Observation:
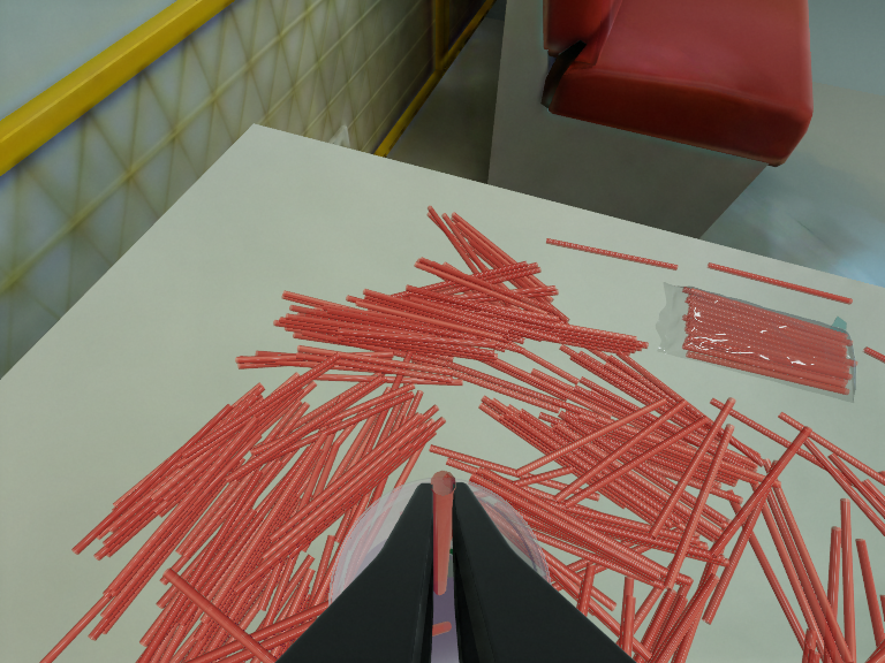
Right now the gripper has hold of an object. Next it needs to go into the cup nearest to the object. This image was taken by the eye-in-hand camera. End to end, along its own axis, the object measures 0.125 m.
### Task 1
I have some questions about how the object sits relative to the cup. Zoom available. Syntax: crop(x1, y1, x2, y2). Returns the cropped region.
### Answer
crop(170, 263, 570, 663)
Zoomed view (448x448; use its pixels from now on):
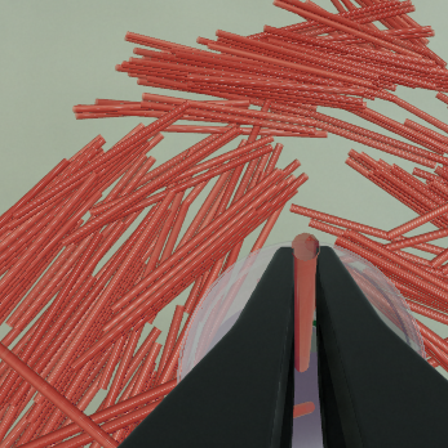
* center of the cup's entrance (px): [303, 363]
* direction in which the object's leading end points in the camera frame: [-0.01, 0.60, 0.80]

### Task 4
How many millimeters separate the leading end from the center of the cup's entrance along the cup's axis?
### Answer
Unclear from nearly end-on: roughly 0 to 20 mm. A side view would help.
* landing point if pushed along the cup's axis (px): [301, 364]

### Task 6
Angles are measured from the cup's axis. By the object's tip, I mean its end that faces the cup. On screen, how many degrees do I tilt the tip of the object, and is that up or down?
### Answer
3°, up

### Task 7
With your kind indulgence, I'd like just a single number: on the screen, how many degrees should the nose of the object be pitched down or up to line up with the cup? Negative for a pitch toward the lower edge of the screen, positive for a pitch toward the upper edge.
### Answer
+3°
